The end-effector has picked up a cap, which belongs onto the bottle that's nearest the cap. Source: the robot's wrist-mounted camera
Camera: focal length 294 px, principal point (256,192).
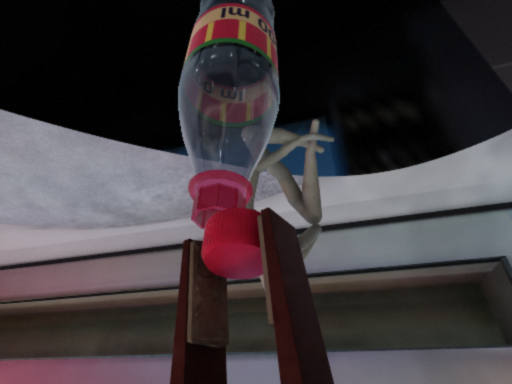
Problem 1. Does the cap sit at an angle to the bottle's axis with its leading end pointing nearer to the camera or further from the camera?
Further
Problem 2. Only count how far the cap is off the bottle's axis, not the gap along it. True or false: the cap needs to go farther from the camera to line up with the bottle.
True
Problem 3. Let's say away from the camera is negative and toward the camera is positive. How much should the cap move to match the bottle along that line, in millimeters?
-5.6 mm
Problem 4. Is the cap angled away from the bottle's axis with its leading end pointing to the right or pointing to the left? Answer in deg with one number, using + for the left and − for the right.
-1
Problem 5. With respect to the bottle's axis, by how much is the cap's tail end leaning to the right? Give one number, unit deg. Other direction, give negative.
-1
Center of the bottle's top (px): (218,220)
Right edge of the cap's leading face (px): (274,233)
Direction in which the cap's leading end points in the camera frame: [0.00, -0.71, 0.70]
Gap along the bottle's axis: 7.6 mm
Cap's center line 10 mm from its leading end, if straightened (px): (239,252)
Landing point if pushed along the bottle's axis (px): (240,215)
